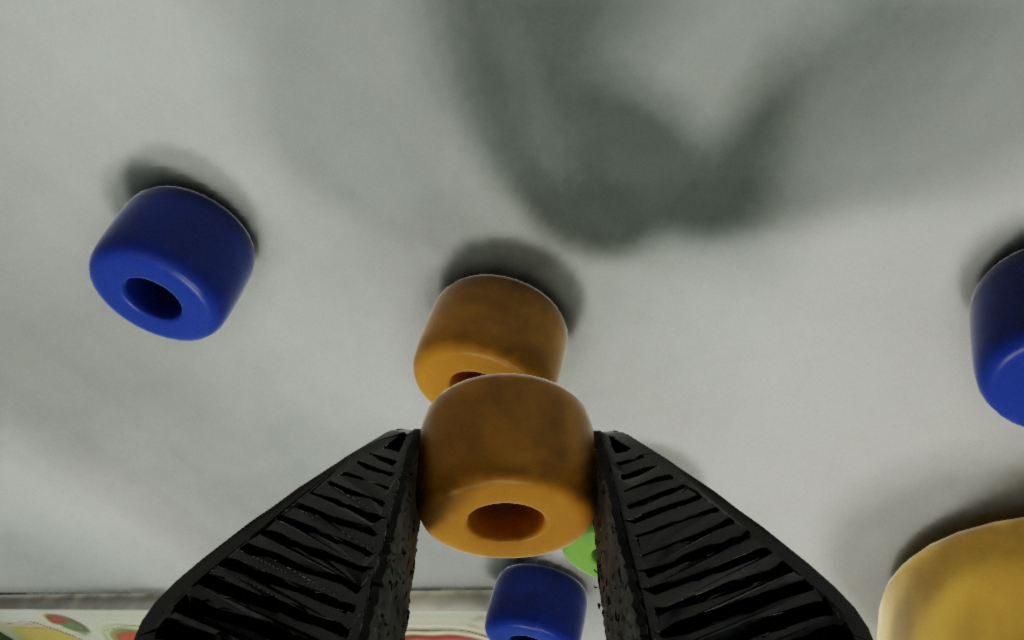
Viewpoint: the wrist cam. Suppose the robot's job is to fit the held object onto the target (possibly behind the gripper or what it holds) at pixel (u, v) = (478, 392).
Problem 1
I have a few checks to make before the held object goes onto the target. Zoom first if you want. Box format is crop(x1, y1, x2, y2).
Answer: crop(240, 120, 760, 640)
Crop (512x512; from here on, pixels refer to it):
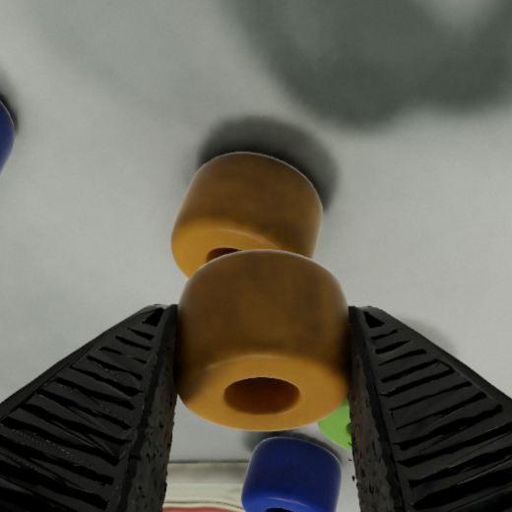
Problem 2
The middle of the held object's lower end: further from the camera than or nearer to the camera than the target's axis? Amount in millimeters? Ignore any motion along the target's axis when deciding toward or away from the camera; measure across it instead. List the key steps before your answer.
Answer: Leading end at [263, 292], target at [235, 268]
Gap along the axis ≈ 15.4 mm
Pushed straight on, it lands at [284, 222]
Its miss has a component of 58.5 px nearer to the camera
Scale that way ≈ 3.17 px/mm
Offset = 58.5 / 3.17 = 18.5 mm
Final answer: 18.5 mm nearer
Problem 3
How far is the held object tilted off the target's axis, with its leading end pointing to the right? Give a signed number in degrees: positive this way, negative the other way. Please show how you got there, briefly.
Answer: Leading end at [263, 292]
10 mm back along its center line: [262, 345]
If it were straight, that would be at [248, 343]
The difference has a component of 14.4 px to the right
At about 6.29 px/mm, that's 14.4 / 6.29 = 2.3 mm
Its back end leans asin(2.3 / 10) = 13° that way, so its leading end points to the left
Final answer: -13
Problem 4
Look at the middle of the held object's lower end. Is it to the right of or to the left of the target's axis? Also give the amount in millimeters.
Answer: 6.1 mm right
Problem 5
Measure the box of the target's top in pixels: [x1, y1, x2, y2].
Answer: [170, 224, 300, 307]
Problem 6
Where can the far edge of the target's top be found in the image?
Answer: [225, 302]
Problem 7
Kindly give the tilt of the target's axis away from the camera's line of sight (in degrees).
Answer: 56
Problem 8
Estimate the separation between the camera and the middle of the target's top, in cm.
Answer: 17.9 cm
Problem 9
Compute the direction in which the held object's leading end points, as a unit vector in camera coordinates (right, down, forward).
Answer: [0.01, -0.77, 0.64]
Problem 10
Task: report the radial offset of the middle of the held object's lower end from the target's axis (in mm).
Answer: 19.5
